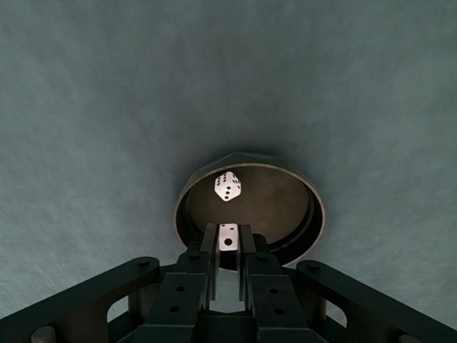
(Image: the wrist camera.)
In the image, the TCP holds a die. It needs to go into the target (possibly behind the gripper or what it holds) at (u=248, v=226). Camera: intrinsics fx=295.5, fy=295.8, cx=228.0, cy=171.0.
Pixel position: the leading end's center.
(228, 232)

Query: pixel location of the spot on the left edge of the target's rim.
(175, 226)

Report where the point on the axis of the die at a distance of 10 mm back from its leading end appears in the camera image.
(228, 241)

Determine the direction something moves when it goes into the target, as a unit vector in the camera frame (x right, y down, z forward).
[0.02, -0.57, 0.82]

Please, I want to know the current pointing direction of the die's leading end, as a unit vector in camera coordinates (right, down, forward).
[0.01, -0.25, 0.97]

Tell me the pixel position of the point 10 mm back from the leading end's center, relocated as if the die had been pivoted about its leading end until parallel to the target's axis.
(228, 246)

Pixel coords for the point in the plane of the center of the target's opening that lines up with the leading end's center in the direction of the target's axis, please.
(228, 227)

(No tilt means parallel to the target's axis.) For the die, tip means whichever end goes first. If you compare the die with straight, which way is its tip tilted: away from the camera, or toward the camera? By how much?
Away from the camera, 20 degrees

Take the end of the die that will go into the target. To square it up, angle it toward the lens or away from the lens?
Toward the lens

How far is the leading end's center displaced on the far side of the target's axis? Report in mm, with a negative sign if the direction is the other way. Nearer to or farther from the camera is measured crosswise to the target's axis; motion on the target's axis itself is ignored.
0.8
